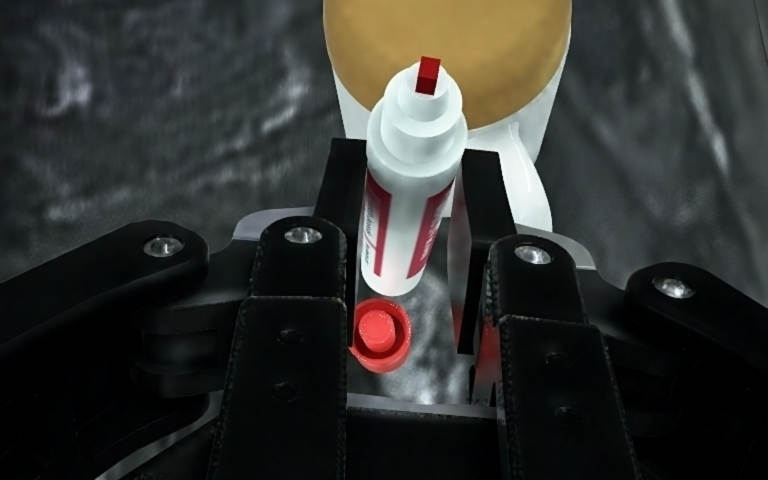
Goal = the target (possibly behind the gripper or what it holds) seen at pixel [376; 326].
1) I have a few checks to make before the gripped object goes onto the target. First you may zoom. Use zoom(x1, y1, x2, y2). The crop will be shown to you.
zoom(270, 190, 490, 410)
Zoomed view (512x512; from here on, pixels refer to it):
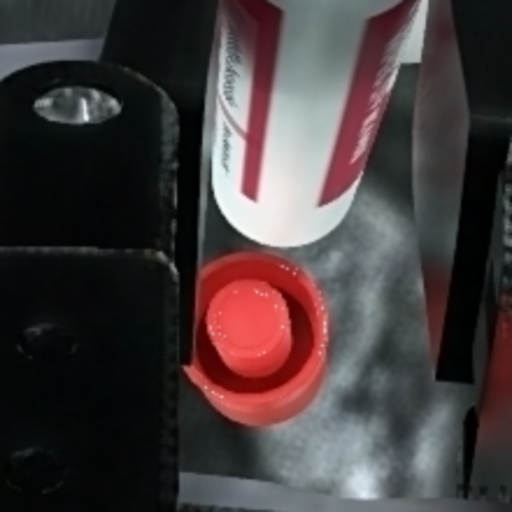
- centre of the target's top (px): x=247, y=318
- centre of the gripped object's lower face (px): x=283, y=178
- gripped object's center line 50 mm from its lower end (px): x=309, y=45
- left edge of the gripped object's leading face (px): x=212, y=177
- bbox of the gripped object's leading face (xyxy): [212, 109, 355, 248]
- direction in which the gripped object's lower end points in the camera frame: [-0.04, 0.28, 0.96]
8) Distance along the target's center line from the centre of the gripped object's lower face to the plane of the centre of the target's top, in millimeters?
Unclear from nearly end-on: probably 0 to 8 mm. A look from the side would settle it.
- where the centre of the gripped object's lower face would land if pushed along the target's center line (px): x=285, y=187
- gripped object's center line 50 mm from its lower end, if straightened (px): x=256, y=30
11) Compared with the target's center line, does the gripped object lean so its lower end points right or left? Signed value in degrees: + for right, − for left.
-6
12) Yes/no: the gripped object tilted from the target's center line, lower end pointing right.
no
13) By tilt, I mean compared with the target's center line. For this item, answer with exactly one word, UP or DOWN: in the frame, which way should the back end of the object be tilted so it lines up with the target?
UP
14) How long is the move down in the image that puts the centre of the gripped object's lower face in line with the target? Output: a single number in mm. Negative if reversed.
15.8
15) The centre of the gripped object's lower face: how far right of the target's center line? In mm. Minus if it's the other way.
4.6
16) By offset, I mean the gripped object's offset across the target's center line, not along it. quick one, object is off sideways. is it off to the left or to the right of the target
to the right
